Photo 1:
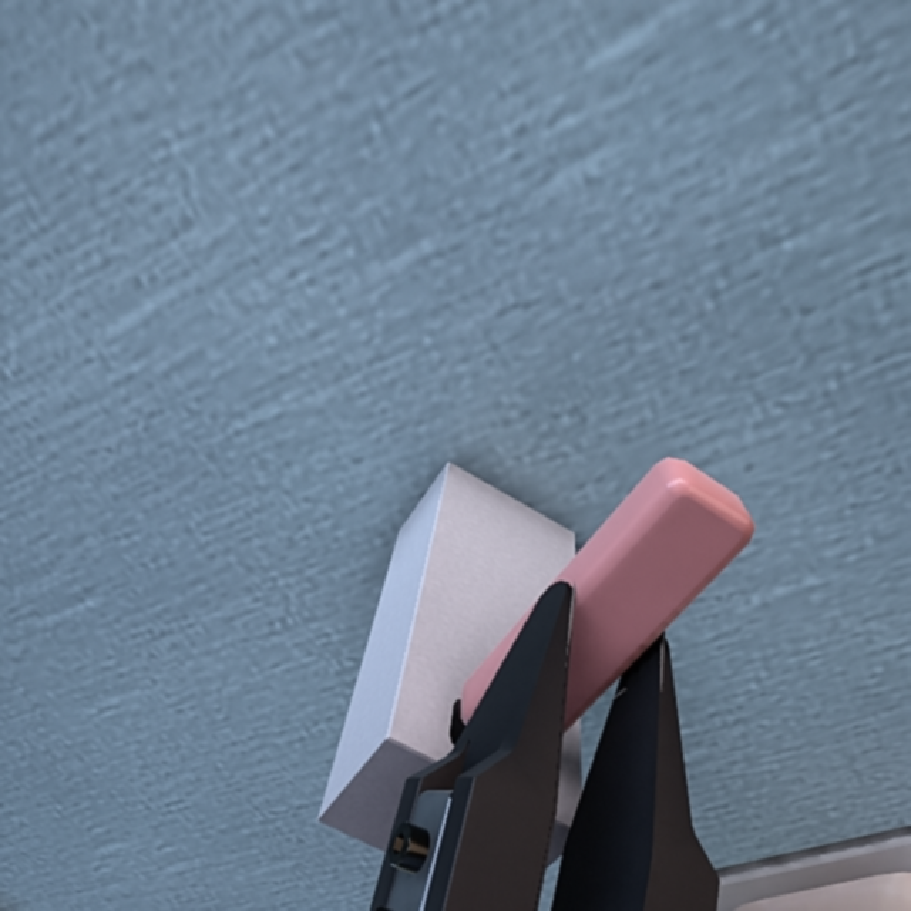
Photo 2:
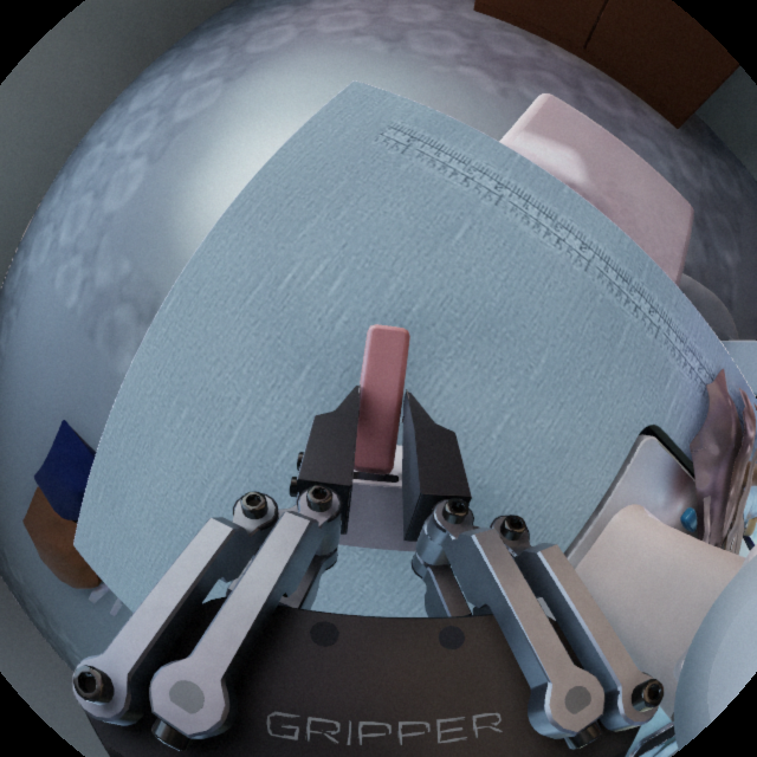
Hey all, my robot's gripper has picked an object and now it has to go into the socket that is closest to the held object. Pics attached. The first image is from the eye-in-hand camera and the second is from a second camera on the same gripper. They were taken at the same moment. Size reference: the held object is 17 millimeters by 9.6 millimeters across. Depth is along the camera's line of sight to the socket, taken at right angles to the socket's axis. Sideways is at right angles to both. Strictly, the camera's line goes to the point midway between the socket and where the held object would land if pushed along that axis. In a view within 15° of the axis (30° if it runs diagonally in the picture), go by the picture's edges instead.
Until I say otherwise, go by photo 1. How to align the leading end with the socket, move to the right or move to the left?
right

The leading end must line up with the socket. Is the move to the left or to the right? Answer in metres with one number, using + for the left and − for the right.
-0.0019

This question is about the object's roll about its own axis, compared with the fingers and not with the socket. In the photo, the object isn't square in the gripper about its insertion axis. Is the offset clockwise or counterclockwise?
Clockwise

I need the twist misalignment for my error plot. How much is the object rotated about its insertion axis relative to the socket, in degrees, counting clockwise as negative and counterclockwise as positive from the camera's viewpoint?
2°

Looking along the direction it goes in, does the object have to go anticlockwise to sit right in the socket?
No

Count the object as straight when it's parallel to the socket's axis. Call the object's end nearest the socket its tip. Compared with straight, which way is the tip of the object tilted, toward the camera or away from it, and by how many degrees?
Toward the camera, 7°

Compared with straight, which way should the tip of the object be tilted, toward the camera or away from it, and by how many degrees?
Away from the camera, 7°

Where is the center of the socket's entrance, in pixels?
(497, 742)

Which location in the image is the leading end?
(493, 729)

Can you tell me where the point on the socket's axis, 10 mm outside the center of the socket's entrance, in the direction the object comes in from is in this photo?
(528, 709)

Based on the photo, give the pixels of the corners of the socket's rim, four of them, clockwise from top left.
(454, 694), (542, 739), (541, 791), (447, 744)

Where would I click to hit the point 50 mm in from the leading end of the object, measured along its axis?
(683, 522)

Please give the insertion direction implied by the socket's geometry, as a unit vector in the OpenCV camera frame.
[-0.51, 0.72, 0.48]

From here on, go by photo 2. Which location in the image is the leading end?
(370, 472)

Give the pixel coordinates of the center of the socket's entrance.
(374, 477)

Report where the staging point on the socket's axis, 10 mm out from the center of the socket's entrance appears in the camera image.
(376, 451)

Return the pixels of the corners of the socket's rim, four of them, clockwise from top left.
(352, 471), (398, 475), (398, 483), (348, 478)

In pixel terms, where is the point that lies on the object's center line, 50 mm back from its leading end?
(387, 346)

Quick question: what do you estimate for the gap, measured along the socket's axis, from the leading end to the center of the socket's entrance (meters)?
0.0016 m

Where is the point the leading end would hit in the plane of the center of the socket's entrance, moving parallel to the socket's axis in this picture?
(370, 476)

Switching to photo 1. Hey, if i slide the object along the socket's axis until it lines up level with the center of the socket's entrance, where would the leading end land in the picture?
(488, 734)
